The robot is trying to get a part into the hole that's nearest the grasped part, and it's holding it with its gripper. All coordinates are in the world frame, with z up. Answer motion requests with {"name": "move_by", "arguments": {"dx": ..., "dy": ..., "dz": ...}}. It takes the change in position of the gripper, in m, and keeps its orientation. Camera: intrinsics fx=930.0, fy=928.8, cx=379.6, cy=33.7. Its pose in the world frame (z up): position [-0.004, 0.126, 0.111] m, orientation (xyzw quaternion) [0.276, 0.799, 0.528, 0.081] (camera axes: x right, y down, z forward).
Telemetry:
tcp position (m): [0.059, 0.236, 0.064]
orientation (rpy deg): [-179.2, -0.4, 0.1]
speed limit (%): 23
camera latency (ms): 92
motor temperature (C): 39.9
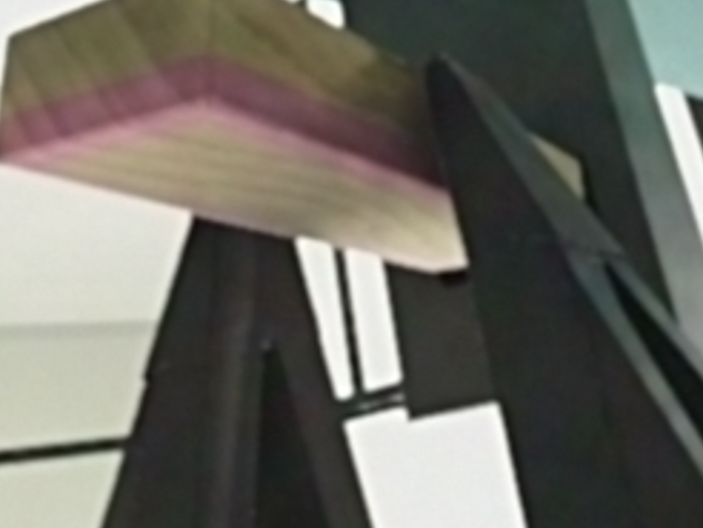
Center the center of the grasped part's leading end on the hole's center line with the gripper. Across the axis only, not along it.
{"name": "move_by", "arguments": {"dx": 0.002, "dy": 0.000, "dz": -0.001}}

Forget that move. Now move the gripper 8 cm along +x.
{"name": "move_by", "arguments": {"dx": 0.080, "dy": 0.000, "dz": 0.000}}

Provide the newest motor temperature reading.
39.9 C
